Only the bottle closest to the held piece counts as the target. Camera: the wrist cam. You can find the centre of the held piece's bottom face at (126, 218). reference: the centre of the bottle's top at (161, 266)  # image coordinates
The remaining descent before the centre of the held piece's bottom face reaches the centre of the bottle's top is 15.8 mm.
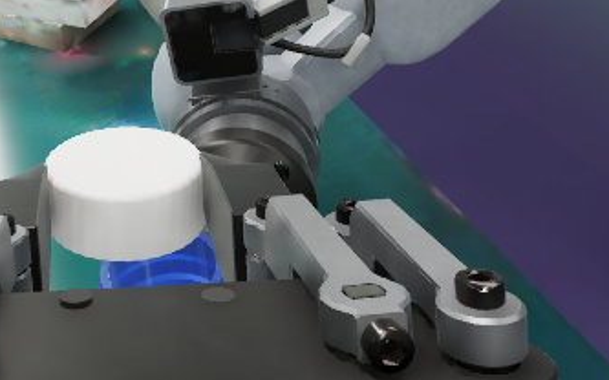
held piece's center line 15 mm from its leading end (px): (123, 159)
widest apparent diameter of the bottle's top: 126 px
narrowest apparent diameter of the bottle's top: 89 px
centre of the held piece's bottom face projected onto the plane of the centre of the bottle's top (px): (137, 270)

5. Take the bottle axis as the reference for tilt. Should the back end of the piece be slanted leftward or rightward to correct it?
It should be slanted leftward.

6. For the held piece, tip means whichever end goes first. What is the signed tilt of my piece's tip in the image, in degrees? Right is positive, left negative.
-8°

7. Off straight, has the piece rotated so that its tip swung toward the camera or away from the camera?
Toward the camera

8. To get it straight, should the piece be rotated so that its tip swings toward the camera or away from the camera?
Away from the camera

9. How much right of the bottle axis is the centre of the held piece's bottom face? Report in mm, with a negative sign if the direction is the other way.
-5.8

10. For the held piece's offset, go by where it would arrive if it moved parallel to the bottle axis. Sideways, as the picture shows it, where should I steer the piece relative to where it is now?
Further right
